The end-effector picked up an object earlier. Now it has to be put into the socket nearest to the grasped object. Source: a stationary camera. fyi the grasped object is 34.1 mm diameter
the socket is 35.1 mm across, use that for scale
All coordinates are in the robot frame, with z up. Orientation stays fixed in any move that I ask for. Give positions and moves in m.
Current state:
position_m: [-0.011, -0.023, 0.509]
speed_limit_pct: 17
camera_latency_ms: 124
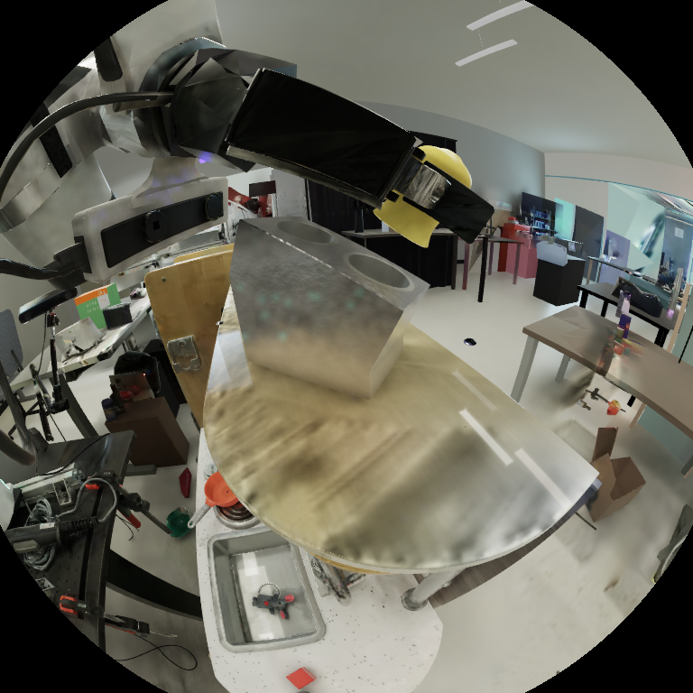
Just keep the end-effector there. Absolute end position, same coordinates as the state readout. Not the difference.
[-0.011, -0.023, 0.509]

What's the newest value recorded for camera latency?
124 ms
